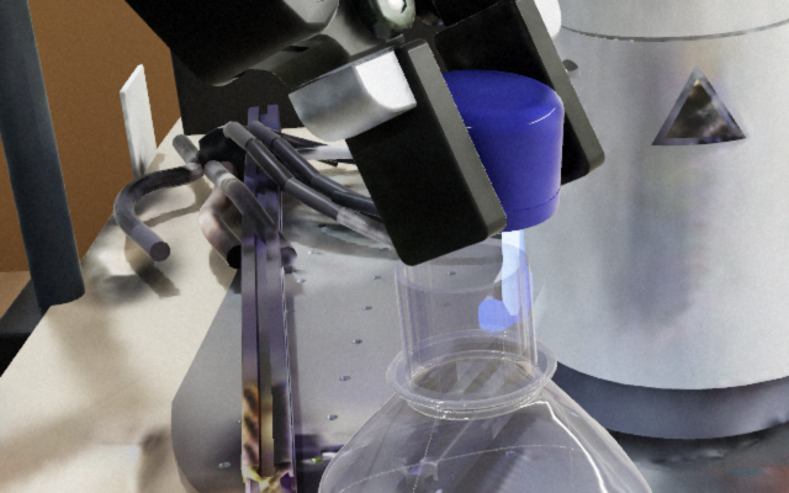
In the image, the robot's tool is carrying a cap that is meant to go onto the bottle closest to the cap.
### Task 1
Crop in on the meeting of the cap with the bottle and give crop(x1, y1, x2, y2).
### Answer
crop(220, 20, 560, 360)
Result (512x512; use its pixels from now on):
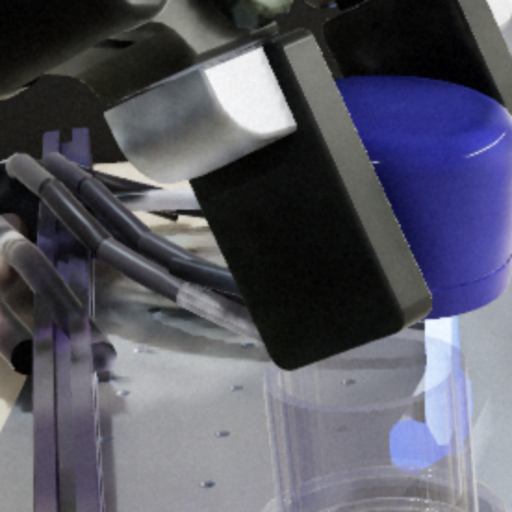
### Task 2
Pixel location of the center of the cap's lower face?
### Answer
(387, 272)
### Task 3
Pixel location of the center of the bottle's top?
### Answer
(364, 370)
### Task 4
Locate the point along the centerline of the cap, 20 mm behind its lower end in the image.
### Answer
(395, 123)
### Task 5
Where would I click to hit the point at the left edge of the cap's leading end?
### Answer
(264, 269)
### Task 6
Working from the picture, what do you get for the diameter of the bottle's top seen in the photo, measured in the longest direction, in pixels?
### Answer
206 px
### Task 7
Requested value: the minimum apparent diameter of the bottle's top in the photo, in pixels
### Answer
79 px
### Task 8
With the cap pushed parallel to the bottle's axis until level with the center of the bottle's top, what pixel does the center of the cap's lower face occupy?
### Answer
(392, 328)
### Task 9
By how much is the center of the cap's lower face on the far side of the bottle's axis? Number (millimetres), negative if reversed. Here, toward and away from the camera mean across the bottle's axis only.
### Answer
13.2
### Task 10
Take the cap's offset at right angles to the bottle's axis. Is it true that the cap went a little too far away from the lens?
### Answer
Yes
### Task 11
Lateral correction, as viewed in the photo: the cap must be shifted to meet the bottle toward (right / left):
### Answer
Left
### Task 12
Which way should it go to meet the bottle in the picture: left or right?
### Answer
Left
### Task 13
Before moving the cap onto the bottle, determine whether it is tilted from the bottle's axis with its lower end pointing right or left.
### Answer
left
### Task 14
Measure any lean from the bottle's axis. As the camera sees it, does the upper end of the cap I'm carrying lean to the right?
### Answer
Yes
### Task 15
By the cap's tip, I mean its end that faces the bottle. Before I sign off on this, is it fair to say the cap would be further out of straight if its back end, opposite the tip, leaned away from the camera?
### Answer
No
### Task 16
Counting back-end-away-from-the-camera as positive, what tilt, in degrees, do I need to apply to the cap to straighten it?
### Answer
3 degrees
